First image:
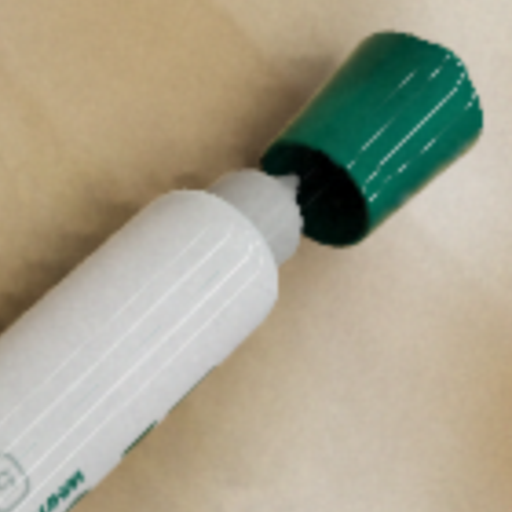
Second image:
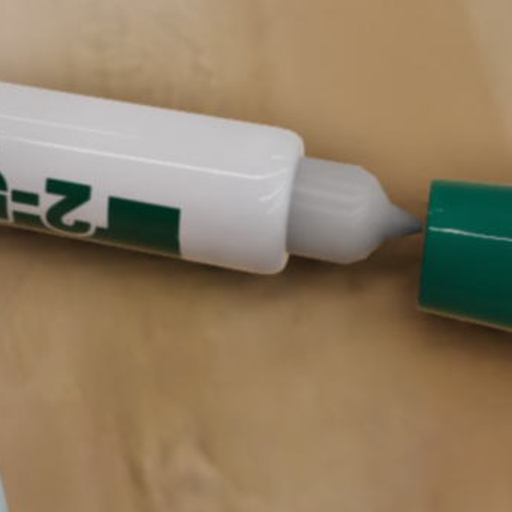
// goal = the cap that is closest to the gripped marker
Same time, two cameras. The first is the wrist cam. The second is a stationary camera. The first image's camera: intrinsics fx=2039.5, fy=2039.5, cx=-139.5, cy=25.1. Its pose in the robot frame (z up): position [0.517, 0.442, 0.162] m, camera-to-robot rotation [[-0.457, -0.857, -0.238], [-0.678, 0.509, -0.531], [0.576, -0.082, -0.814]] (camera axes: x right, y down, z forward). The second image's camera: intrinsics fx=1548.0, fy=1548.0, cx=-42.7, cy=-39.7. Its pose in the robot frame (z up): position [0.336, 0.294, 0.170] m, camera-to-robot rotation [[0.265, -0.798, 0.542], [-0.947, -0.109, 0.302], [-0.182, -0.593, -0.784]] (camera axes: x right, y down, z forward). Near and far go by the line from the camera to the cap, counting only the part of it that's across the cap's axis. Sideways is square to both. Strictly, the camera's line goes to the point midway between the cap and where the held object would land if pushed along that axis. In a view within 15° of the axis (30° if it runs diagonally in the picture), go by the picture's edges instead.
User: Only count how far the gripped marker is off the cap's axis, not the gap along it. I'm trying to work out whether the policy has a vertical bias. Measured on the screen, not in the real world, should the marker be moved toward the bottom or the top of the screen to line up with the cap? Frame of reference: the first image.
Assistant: Bottom
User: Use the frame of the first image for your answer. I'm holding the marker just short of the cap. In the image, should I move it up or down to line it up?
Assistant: down
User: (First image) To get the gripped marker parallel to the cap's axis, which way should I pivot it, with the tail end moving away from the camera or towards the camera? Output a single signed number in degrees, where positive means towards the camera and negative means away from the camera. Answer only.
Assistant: -1.1
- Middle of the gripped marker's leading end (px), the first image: (295, 177)
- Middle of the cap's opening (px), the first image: (313, 194)
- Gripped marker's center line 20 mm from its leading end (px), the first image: (191, 274)
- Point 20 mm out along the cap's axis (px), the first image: (211, 296)
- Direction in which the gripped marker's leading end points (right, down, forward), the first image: [0.68, -0.49, 0.54]
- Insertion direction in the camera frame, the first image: [0.68, -0.51, 0.53]
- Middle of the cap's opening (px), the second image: (424, 243)
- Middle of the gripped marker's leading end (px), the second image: (423, 227)
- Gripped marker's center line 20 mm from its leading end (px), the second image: (252, 197)
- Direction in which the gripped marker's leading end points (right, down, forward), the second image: [0.94, 0.13, -0.31]
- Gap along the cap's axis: 0.3 mm
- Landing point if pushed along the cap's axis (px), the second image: (425, 228)
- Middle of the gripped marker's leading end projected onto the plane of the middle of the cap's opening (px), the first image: (297, 176)
